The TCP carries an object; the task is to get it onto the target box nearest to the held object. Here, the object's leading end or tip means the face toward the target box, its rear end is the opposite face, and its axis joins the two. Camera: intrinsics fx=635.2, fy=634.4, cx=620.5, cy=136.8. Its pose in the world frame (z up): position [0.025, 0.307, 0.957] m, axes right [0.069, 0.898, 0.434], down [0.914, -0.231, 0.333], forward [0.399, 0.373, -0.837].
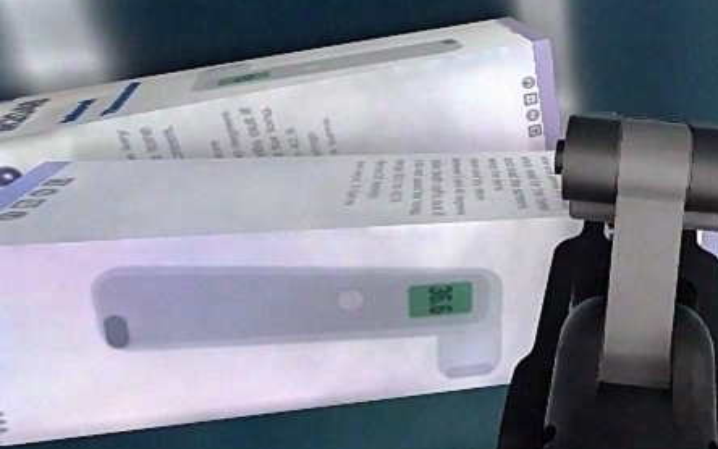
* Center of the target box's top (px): (305, 158)
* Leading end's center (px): (397, 227)
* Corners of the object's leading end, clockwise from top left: (40, 162), (669, 148), (655, 274), (75, 320)
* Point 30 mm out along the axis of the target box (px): (307, 197)
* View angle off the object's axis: 26°
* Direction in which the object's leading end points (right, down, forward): [-0.27, -0.32, 0.91]
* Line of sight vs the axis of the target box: 21°
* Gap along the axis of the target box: 26.9 mm
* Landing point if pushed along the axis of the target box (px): (386, 191)
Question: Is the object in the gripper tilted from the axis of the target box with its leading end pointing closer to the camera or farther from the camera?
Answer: Farther
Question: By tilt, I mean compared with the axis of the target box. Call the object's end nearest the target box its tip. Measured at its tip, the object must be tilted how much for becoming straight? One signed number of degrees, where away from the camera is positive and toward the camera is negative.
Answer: -2°
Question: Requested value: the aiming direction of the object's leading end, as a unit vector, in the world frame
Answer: [0.05, 0.17, -0.98]
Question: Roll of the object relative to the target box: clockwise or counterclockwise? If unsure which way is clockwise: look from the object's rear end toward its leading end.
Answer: Clockwise
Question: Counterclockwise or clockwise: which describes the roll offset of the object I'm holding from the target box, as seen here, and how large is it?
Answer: Clockwise, 10°.
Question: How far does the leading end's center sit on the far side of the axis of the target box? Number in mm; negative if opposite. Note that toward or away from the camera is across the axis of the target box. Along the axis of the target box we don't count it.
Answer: 16.9
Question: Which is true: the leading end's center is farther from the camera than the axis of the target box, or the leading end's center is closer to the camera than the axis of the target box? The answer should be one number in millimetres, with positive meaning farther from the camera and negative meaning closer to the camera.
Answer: 16.9
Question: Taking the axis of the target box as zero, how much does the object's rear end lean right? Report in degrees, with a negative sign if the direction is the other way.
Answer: -10
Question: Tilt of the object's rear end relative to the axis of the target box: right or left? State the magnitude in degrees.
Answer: 10° left
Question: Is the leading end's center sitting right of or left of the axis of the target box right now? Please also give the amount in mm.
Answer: 22.0 mm right
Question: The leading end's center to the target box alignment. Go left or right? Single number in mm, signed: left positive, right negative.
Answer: 22.0
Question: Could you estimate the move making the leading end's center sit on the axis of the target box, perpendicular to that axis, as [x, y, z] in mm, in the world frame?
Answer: [-18.2, -20.9, 0.0]
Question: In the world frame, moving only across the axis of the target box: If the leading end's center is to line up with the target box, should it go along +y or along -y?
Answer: -y
